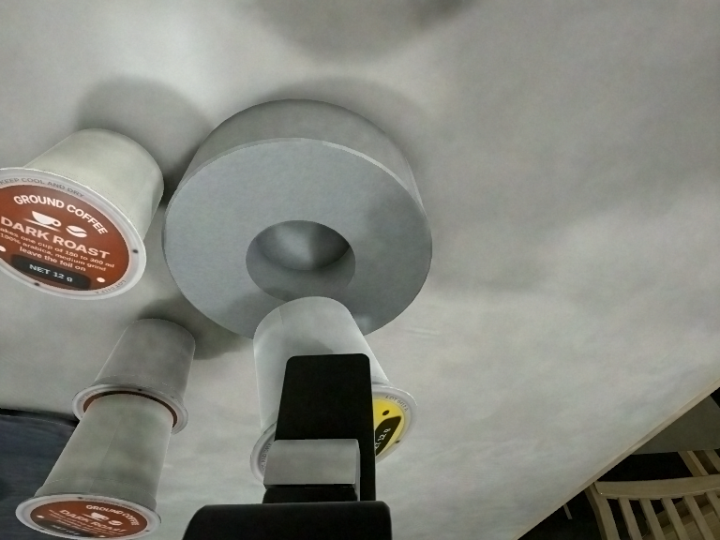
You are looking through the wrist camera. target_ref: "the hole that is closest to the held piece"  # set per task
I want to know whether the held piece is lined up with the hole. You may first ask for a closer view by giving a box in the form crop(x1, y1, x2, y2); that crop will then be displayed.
crop(150, 160, 410, 420)
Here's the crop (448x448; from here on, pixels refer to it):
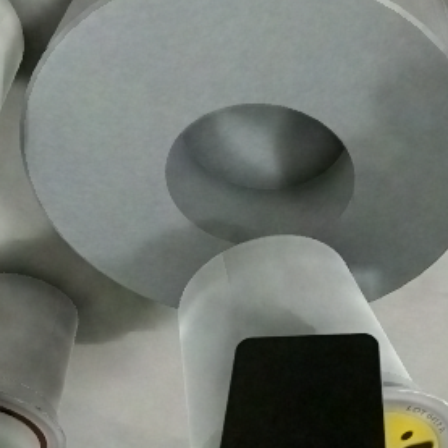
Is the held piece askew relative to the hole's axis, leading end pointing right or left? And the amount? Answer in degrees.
Left, 15.6°
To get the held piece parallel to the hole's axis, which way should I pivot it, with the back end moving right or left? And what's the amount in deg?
Left, 15.6°
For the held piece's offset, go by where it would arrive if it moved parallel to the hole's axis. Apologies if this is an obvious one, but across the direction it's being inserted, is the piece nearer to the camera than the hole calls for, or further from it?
further
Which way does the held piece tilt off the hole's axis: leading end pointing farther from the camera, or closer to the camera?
Farther
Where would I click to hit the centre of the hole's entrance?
(261, 181)
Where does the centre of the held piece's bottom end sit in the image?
(265, 297)
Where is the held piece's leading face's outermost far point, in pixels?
(262, 353)
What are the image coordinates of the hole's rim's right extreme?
(354, 187)
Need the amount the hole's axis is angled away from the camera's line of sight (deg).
40.7°
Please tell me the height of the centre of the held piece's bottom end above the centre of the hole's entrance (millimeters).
18 mm
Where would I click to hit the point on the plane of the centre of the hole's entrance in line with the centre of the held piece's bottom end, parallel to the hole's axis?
(269, 238)
